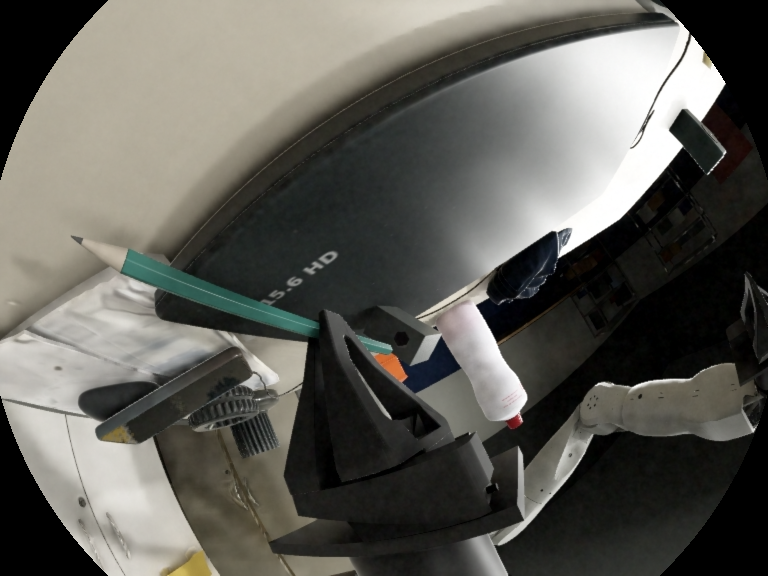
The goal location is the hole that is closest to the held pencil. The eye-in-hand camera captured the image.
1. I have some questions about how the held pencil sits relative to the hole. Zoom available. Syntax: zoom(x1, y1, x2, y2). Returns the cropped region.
zoom(360, 290, 460, 390)
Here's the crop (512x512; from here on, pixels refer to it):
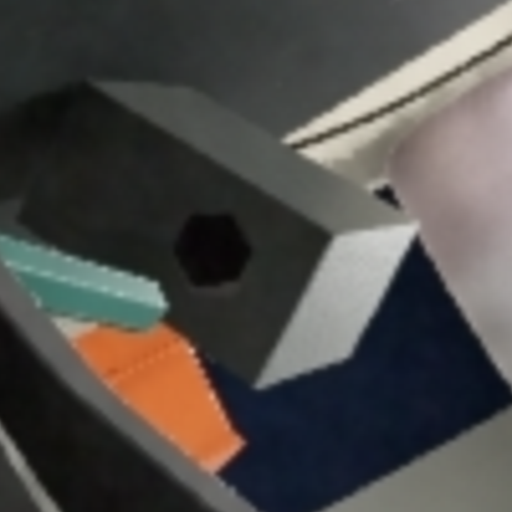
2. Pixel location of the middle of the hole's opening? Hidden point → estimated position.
(212, 251)
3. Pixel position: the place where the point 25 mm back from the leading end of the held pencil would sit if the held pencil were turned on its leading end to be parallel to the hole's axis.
(36, 327)
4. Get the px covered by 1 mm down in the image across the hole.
6.8
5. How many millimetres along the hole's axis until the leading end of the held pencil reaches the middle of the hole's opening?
23.6 mm
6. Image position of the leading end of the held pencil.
(144, 308)
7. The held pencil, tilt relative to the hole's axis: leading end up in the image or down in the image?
down
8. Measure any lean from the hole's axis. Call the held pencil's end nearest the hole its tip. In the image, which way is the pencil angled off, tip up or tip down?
Tip down
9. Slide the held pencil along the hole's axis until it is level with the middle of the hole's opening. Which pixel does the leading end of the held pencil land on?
(225, 292)
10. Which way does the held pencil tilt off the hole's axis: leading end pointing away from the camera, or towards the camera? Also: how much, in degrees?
away, 5 degrees
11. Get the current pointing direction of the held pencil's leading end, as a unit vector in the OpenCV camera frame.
[0.46, 0.31, 0.83]
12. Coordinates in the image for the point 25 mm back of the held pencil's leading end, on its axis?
(48, 283)
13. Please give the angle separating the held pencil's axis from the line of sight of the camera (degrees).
27 degrees
